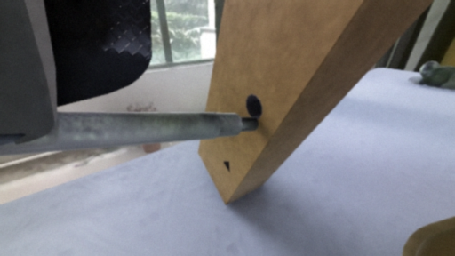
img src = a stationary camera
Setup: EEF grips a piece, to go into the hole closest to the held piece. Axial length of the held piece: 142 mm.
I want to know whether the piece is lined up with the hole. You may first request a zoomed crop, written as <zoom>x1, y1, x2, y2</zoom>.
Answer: <zoom>180, 60, 280, 160</zoom>
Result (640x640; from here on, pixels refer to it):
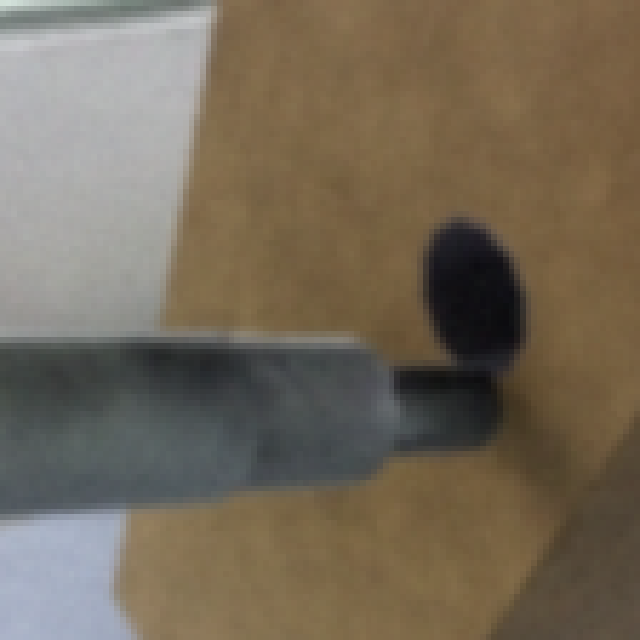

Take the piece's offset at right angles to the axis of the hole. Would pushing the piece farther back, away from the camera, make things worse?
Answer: Yes

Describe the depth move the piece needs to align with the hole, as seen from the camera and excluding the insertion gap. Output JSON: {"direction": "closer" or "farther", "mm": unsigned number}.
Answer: {"direction": "closer", "mm": 2}

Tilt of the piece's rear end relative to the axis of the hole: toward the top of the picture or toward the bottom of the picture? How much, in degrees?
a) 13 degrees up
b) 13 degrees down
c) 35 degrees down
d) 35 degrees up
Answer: a

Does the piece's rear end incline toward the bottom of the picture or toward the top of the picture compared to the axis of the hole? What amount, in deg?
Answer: 13 degrees up

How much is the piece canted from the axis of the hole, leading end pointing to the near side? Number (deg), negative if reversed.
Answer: -11

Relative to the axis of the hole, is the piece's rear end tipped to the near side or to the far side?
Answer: Near side
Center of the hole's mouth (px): (471, 300)
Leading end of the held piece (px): (470, 408)
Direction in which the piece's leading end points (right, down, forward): [0.80, -0.03, 0.60]
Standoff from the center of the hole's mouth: 1 mm
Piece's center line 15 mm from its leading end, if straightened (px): (280, 474)
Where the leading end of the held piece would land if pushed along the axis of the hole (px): (488, 402)
